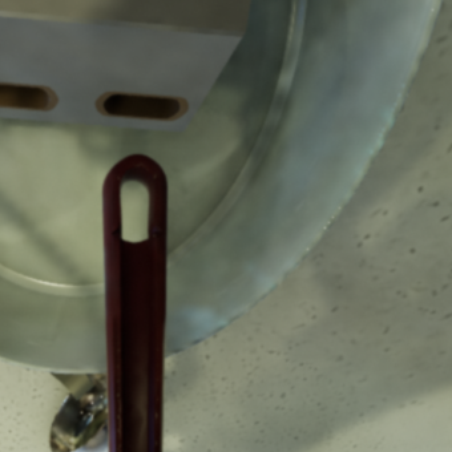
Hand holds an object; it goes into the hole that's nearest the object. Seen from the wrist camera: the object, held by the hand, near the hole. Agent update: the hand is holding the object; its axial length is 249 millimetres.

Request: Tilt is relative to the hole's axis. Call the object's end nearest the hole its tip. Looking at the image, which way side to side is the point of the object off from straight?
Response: Left
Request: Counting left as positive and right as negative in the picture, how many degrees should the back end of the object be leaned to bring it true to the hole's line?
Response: 7°
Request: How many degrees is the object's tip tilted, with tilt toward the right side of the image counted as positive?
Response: -7°
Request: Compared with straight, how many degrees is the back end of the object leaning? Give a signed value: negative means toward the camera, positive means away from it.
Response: -9°
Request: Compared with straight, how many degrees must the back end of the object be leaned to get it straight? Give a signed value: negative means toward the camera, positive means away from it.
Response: +9°
